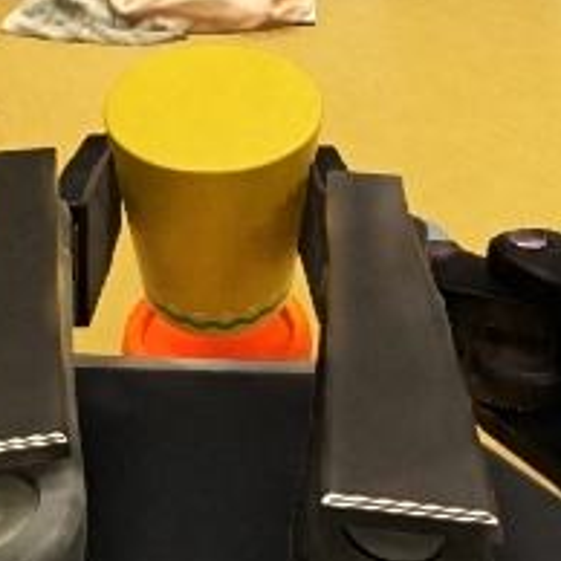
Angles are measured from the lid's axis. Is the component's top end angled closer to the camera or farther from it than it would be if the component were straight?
It's angled closer to the camera.

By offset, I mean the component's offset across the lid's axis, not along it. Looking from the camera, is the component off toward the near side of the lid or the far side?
Near side

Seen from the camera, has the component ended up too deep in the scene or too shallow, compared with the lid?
Too shallow

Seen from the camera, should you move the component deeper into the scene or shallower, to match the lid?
Deeper
